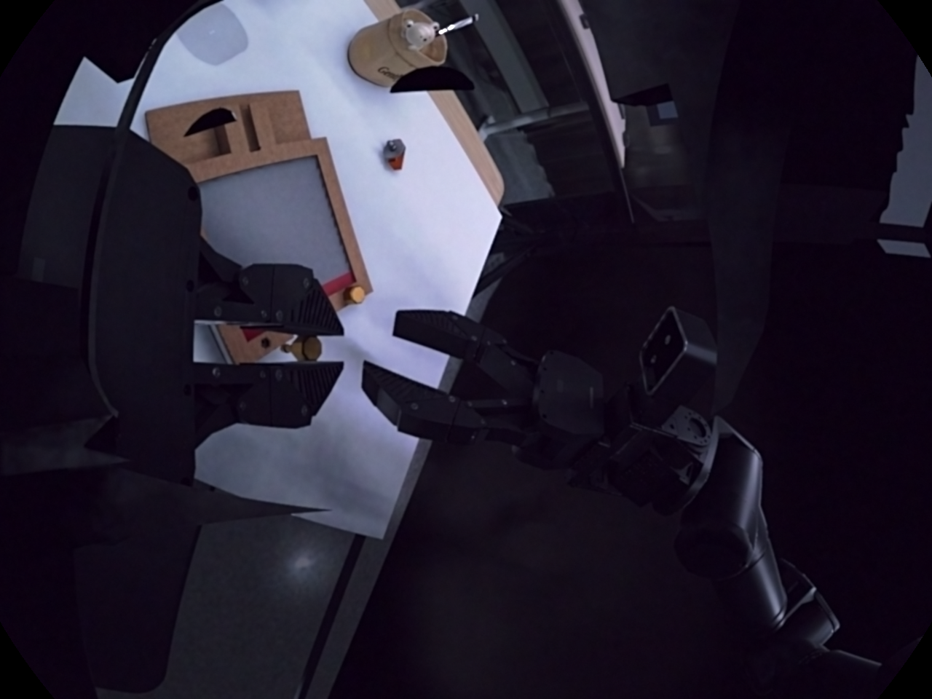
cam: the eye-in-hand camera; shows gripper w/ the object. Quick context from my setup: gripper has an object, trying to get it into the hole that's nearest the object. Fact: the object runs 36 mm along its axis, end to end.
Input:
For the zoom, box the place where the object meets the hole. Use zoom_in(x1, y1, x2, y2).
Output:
zoom_in(230, 280, 330, 380)
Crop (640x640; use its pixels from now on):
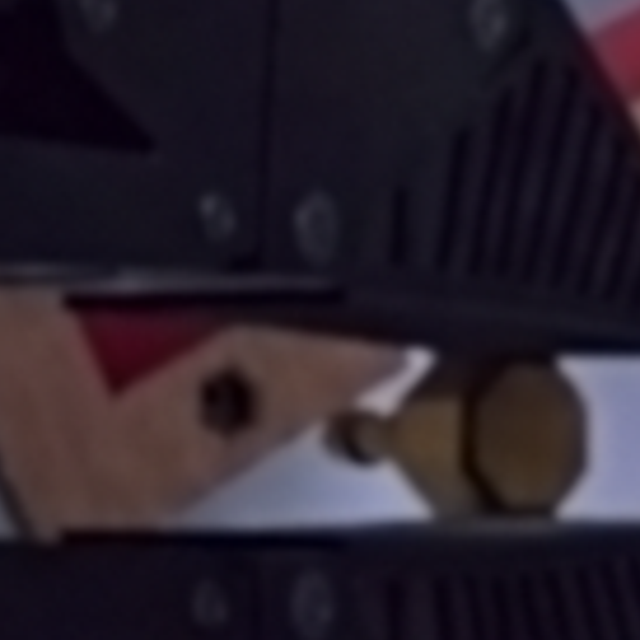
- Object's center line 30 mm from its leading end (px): (492, 436)
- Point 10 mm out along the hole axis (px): (268, 407)
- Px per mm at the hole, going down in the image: 9.0
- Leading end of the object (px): (328, 438)
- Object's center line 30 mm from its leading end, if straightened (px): (477, 446)
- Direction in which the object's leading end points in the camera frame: [-0.86, 0.00, 0.50]
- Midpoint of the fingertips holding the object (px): (591, 437)
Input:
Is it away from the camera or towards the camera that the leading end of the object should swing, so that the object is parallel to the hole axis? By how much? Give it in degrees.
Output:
Away, 3°
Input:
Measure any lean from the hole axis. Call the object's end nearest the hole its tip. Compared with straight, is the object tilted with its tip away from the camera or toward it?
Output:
It's tilted with its tip toward the camera.
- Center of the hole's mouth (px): (230, 406)
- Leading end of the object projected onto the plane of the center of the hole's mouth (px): (207, 431)
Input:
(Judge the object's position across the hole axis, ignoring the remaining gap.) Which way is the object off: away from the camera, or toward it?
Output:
toward
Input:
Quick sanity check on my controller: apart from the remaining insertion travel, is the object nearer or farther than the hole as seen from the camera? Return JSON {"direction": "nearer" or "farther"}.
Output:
{"direction": "nearer"}
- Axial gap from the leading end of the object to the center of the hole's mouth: 30.0 mm
